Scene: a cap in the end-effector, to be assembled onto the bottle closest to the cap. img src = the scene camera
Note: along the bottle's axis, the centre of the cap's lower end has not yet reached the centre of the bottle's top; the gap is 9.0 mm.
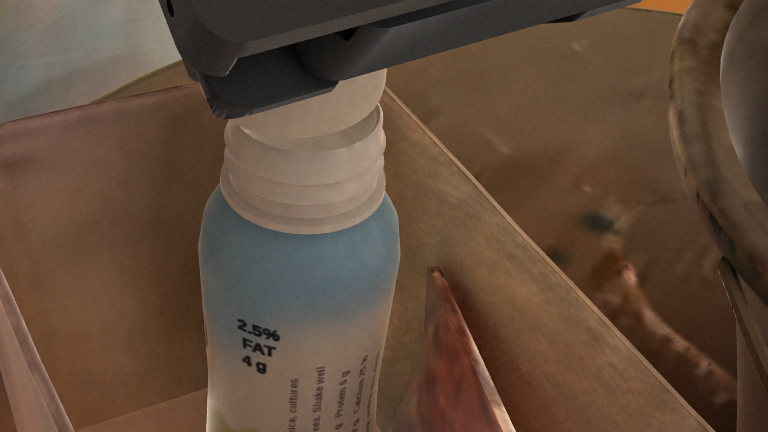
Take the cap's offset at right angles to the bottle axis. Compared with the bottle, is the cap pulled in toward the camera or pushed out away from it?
Pulled in
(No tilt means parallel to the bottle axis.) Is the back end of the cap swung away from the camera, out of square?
No
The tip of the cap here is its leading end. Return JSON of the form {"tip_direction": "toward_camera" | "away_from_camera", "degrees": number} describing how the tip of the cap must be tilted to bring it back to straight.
{"tip_direction": "toward_camera", "degrees": 7}
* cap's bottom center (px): [292, 76]
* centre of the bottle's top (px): [306, 109]
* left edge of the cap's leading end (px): [198, 71]
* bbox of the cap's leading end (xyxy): [198, 20, 384, 138]
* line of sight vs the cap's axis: 51 degrees
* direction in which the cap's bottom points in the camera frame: [-0.08, 0.71, 0.70]
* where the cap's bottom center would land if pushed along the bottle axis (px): [290, 111]
